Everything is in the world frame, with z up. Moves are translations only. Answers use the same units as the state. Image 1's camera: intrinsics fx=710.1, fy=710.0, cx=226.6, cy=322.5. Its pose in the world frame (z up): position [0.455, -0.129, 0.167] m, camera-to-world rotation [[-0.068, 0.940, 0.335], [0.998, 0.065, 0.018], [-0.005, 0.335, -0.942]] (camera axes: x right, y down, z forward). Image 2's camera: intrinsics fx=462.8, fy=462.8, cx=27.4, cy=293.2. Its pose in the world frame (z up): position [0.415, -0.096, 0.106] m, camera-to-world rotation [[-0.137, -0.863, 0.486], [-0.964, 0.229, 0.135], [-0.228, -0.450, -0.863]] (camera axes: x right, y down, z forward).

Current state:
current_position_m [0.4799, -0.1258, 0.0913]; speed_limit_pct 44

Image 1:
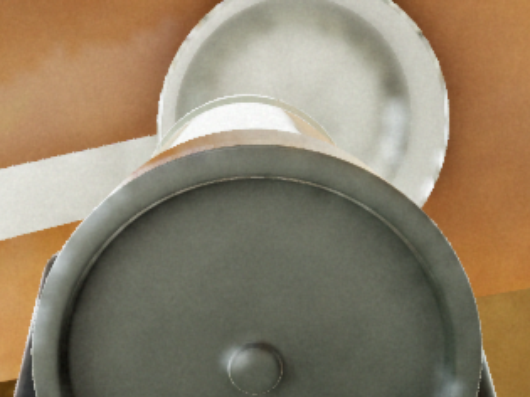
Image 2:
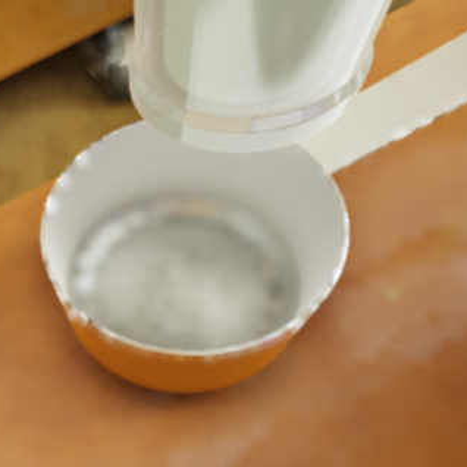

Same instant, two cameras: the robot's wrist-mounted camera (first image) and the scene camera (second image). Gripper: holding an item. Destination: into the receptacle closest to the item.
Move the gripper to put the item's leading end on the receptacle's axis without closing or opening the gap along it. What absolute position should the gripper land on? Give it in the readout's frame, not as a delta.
[0.4704, -0.1156, 0.0913]
